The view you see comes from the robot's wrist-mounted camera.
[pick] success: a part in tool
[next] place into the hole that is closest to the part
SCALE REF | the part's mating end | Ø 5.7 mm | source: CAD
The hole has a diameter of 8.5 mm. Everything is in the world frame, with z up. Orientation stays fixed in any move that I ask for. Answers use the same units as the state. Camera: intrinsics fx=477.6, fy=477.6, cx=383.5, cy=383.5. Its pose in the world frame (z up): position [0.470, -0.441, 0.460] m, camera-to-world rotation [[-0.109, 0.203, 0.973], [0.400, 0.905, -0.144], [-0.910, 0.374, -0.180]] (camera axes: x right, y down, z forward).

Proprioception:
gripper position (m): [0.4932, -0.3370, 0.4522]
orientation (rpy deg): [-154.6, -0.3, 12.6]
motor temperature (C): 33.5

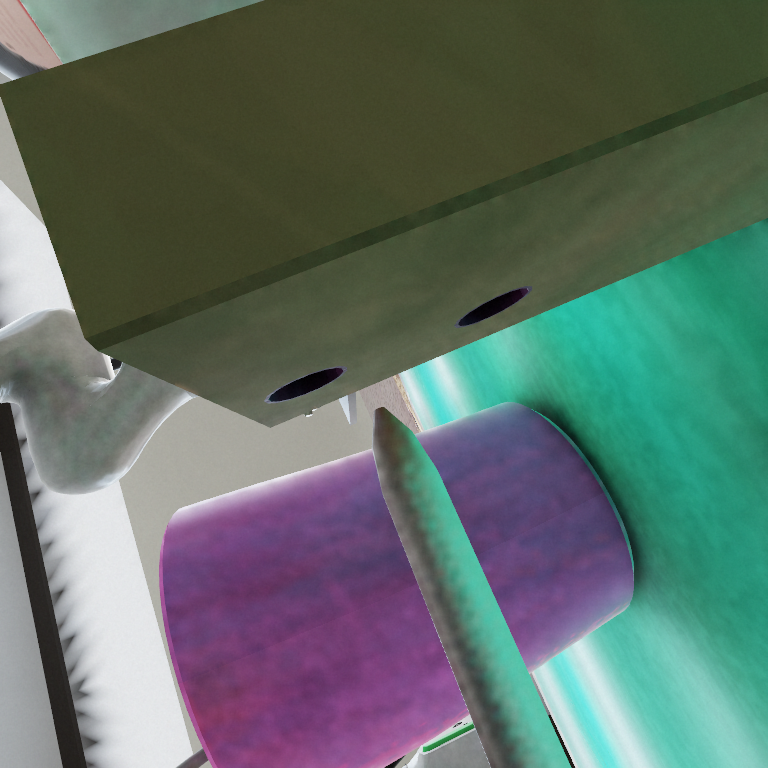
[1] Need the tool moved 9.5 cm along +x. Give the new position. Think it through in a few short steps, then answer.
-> Now at [0.4932, -0.3370, 0.4522]
Move by [0.0950, 0.0000, 0.0000]
x: 0.4932 + 0.0950 = 0.5882
y: -0.3370 + 0.0000 = -0.3370
z: 0.4522 + 0.0000 = 0.4522
Final answer: [0.5882, -0.3370, 0.4522]
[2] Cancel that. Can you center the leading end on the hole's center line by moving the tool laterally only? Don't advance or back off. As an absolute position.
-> [0.4967, -0.3370, 0.4579]
